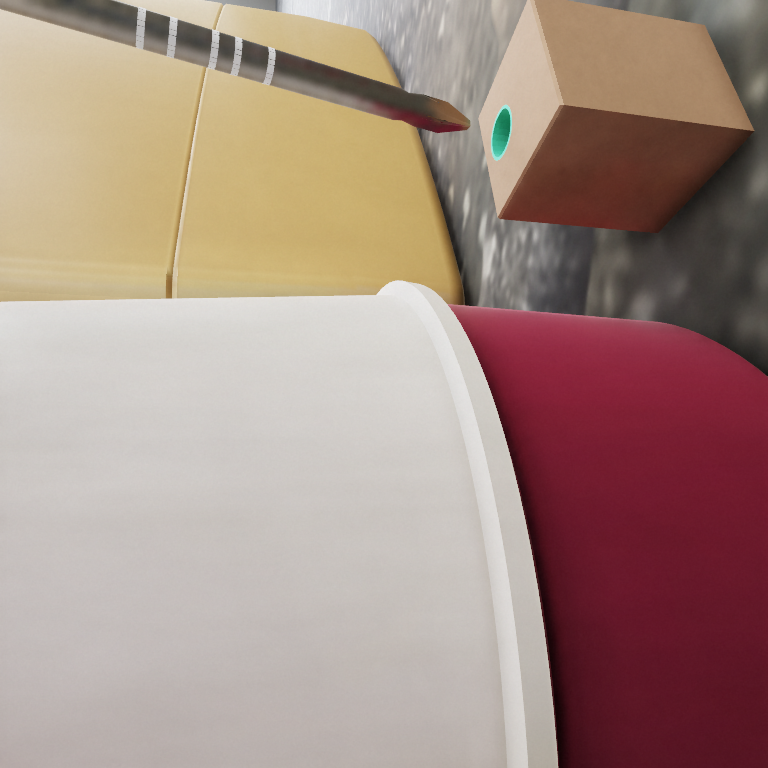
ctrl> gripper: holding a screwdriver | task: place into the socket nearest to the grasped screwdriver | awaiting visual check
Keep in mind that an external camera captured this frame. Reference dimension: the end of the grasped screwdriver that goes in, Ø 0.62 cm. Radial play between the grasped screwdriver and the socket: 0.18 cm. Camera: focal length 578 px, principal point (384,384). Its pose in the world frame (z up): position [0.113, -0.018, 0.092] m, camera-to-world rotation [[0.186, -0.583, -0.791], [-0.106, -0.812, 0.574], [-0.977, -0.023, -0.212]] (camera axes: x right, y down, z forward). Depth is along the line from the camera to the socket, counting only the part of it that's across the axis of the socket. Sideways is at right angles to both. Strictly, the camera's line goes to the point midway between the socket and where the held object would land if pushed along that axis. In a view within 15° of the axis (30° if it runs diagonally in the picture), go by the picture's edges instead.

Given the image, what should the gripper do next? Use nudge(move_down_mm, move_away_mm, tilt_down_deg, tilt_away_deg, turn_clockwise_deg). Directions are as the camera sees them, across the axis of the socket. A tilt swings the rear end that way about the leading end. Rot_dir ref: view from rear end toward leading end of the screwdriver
nudge(0.7, -0.8, 7, 10, 0)

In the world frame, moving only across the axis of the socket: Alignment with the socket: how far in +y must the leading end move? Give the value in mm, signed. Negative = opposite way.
-1.0

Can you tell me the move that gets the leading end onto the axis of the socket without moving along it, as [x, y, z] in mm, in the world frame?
[-0.2, -1.0, 0.0]

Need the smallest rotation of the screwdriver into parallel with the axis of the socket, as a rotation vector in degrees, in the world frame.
[-5, -11, 0]

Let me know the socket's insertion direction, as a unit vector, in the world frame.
[0.00, 0.00, -1.00]

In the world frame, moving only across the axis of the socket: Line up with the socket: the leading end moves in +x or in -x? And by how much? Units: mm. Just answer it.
-x, 0.2 mm

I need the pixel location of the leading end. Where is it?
(470,125)

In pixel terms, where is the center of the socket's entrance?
(501,133)

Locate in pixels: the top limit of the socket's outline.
(505,108)

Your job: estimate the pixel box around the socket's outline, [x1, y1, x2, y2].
[492, 108, 510, 157]

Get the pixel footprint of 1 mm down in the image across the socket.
5.0

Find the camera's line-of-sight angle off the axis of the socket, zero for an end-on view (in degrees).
69°

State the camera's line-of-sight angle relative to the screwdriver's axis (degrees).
62°

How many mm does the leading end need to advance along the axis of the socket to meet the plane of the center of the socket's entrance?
7.0 mm

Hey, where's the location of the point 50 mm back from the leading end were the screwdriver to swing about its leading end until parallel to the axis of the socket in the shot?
(234,96)

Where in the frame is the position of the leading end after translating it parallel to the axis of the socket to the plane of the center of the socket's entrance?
(500,129)
